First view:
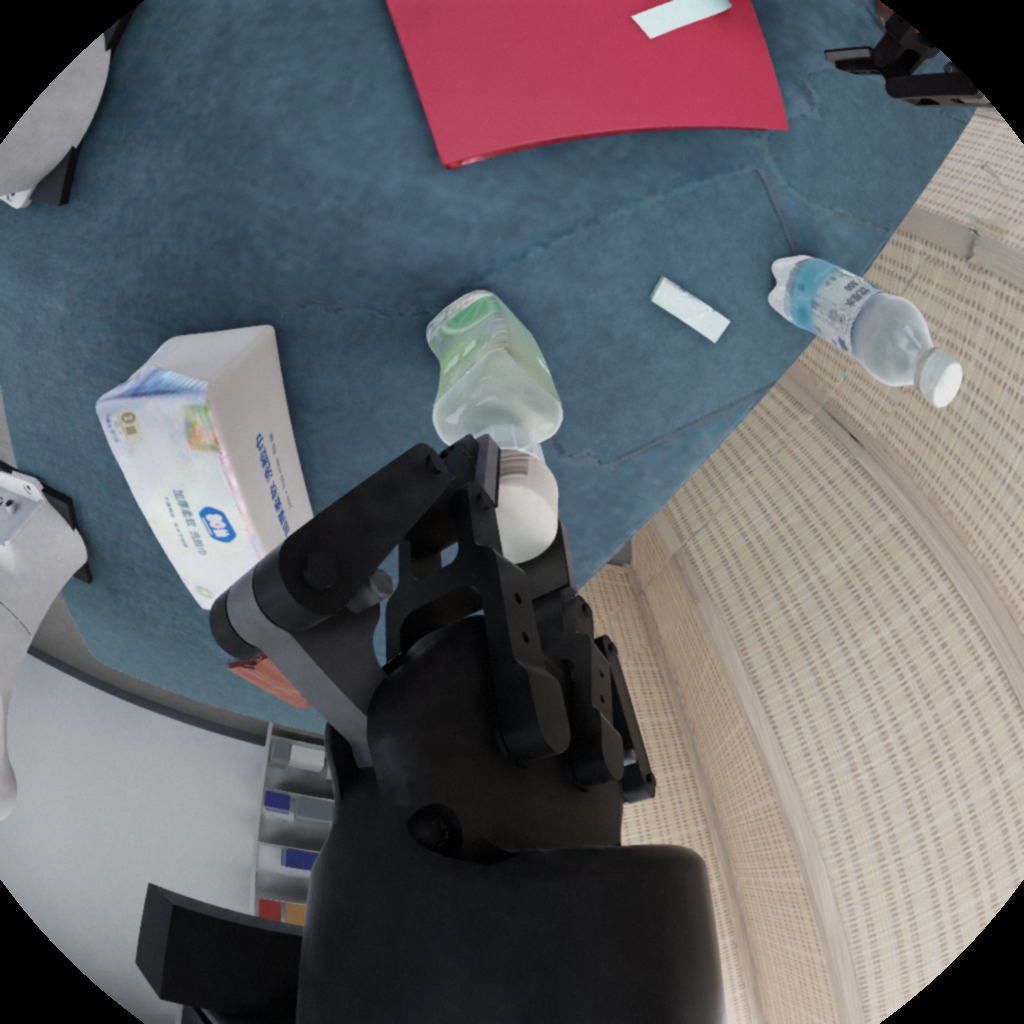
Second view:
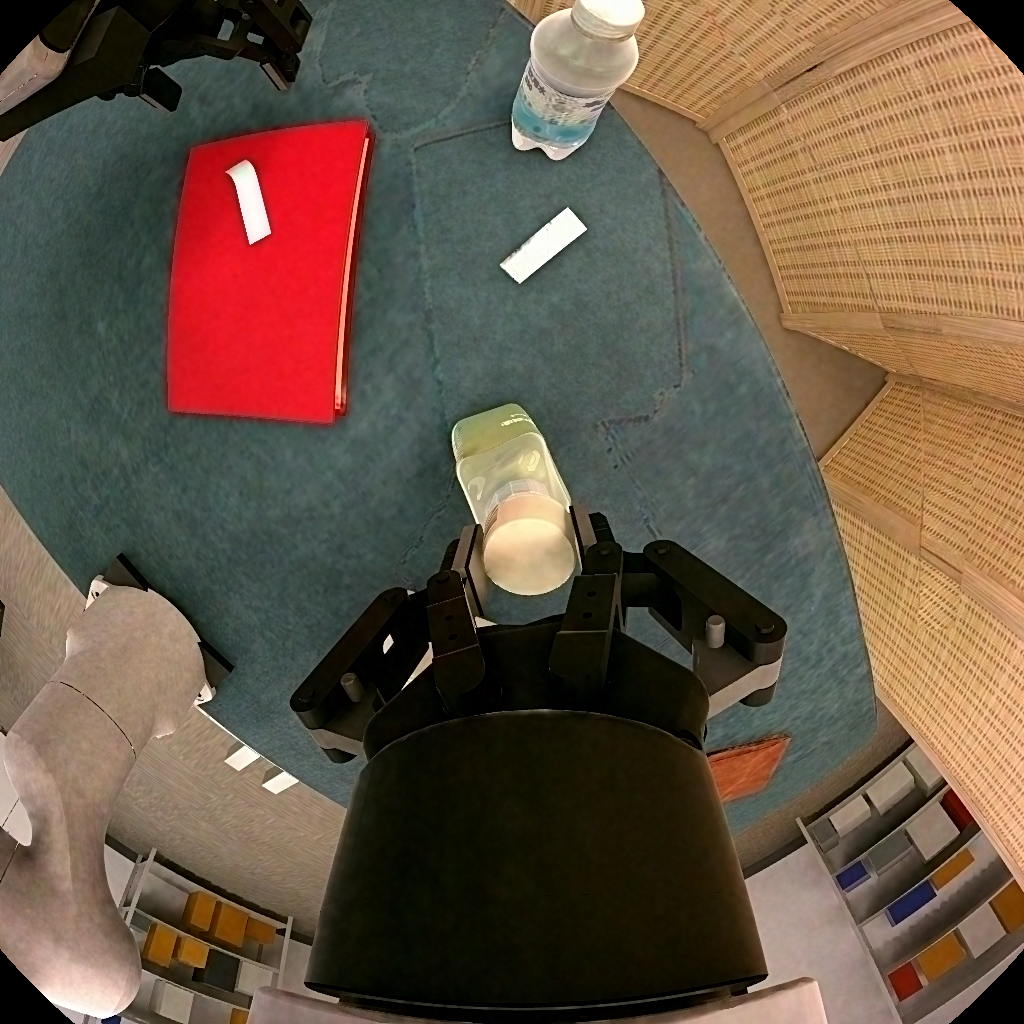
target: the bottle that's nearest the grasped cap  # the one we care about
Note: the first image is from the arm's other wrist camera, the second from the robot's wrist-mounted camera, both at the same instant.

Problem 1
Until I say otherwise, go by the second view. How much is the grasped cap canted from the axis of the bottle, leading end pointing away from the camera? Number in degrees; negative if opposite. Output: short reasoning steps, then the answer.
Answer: Leading end at (529, 533)
20 mm back along its center line: (528, 560)
If it were straight, that would be at (535, 555)
The difference has a component of 3.6 px further from the camera
At about 2.22 px/mm, that's 3.6 / 2.22 = 1.6 mm
Its rear end leans asin(1.6 / 20) = 5° that way, so its leading end points nearer to the camera
Answer: -5

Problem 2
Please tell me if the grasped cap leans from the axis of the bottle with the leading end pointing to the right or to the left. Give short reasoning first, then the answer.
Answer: Leading end at (529, 533)
20 mm back along its center line: (528, 560)
If it were straight, that would be at (535, 555)
The difference has a component of 7.8 px to the left
At about 2.56 px/mm, that's 7.8 / 2.56 = 3.0 mm
Its rear end leans asin(3.0 / 20) = 9° that way, so its leading end points to the right
Answer: Right
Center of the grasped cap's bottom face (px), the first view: (506, 493)
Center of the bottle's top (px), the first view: (505, 481)
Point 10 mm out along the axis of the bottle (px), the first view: (508, 497)
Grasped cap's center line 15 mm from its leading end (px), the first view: (503, 518)
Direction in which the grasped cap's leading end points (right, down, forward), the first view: [0.07, -0.62, 0.78]
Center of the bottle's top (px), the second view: (527, 525)
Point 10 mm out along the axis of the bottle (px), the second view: (529, 535)
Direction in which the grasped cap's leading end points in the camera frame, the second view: [0.04, -0.49, 0.87]
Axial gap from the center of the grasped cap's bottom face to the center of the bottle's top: 7.0 mm
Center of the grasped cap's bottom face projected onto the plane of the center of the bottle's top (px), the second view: (527, 526)
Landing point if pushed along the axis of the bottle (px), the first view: (505, 481)

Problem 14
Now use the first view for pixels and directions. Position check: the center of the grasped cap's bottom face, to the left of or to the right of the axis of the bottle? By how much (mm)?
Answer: 0.2 mm left

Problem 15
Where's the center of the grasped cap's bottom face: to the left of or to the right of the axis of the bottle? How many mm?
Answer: 0.2 mm left

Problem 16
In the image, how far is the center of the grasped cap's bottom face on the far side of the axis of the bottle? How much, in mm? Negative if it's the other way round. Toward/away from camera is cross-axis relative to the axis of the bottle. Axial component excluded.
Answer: 0.3

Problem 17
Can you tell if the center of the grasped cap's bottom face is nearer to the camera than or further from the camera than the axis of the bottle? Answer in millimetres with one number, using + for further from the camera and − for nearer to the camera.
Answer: 0.3
